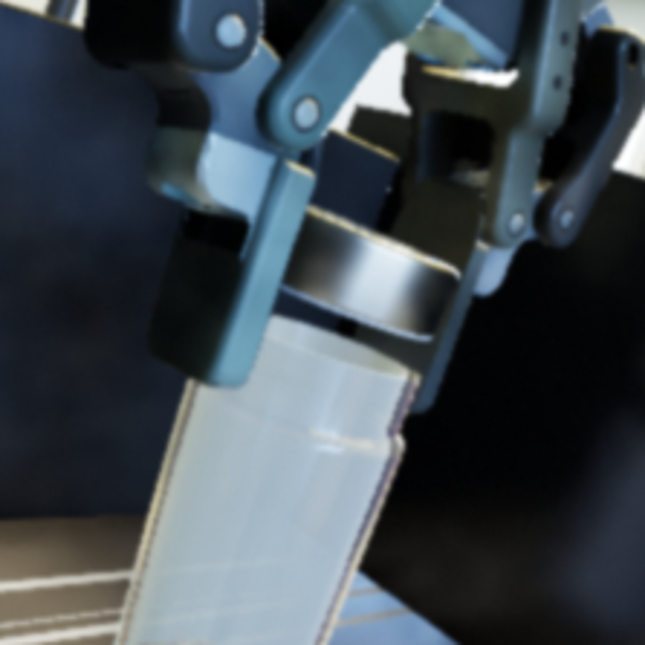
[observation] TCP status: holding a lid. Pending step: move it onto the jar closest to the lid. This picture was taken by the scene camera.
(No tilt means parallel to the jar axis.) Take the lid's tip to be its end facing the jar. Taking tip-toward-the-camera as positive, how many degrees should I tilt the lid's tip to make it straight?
2 degrees
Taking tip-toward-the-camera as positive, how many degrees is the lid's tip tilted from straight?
-2 degrees
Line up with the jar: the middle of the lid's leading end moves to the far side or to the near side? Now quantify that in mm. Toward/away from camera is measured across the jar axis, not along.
Can't tell exactly from this view: somewhere between 5.0 mm to the near side and 7.0 mm to the far side. I'd look again from closer, or from another side.
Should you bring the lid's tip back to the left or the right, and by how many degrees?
The right, 3°
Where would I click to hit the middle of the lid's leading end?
(322, 290)
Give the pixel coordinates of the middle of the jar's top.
(301, 399)
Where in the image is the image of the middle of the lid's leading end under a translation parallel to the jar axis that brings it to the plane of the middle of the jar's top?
(285, 394)
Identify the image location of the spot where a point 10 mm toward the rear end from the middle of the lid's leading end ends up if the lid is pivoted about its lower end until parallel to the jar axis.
(340, 241)
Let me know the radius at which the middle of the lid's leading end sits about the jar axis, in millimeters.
3.4
